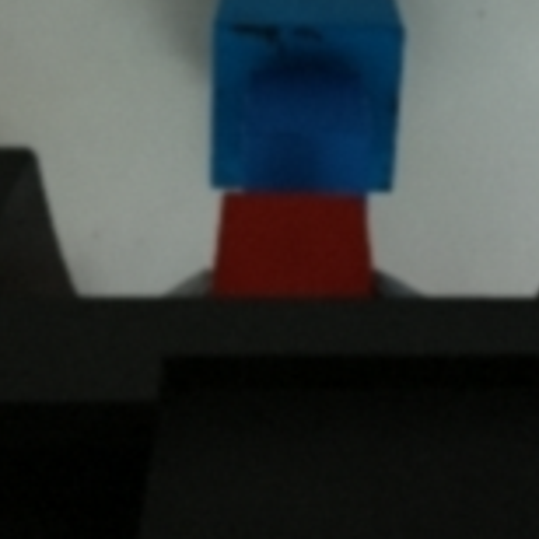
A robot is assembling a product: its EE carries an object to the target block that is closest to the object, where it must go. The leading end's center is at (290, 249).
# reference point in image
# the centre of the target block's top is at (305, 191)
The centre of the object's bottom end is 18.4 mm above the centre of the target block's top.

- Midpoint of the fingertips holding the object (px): (283, 289)
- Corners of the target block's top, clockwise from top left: (241, 133), (372, 134), (367, 247), (240, 246)
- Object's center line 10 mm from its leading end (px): (289, 290)
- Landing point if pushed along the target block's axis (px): (291, 190)
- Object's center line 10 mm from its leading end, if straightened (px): (289, 287)
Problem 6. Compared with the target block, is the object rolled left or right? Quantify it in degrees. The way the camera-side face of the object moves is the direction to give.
Right, 2 deg
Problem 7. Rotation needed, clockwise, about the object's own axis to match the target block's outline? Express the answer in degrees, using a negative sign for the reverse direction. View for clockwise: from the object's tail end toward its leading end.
-2
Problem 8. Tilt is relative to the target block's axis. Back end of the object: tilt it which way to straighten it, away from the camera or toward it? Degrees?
Toward the camera, 4°
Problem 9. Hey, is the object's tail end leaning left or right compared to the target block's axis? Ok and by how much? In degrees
Right, 1 deg
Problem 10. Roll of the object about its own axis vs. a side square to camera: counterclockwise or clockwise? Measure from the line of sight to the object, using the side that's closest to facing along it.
Clockwise
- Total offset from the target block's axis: 3 mm
